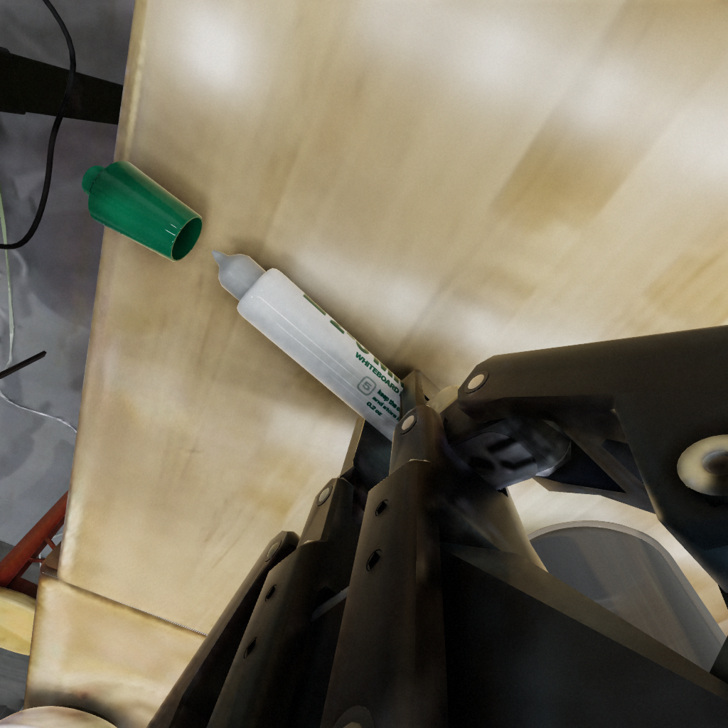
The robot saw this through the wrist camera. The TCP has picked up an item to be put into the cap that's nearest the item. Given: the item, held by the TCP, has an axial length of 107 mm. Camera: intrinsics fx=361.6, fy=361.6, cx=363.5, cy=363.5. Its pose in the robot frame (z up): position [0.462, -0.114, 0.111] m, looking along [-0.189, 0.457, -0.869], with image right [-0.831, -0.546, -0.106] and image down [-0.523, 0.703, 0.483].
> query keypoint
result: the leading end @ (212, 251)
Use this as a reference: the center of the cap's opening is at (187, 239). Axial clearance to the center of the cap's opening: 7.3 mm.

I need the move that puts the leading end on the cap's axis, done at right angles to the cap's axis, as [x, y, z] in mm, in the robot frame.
[0.0, 0.8, 0.5]
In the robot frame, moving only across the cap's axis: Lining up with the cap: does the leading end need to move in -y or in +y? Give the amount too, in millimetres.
+y, 0.8 mm
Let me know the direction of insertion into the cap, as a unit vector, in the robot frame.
[1.00, 0.00, 0.00]
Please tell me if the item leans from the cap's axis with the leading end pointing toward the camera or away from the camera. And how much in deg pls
toward, 3°
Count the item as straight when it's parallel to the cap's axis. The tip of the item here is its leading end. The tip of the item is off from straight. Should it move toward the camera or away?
away
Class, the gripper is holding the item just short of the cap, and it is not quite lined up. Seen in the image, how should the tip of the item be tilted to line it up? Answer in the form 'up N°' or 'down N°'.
down 9°
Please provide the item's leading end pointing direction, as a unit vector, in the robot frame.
[0.99, -0.17, -0.02]
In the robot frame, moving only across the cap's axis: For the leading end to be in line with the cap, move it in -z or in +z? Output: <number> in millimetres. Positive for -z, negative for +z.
-0.5
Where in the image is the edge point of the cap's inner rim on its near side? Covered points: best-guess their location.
(178, 233)
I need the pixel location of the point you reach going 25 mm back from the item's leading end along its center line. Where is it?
(280, 310)
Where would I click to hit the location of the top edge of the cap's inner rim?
(200, 218)
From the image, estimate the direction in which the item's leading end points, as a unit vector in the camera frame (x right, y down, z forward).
[-0.72, -0.64, -0.25]
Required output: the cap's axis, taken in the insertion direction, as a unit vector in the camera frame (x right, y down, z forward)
[-0.83, -0.52, -0.19]
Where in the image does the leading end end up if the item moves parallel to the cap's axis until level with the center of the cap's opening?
(189, 236)
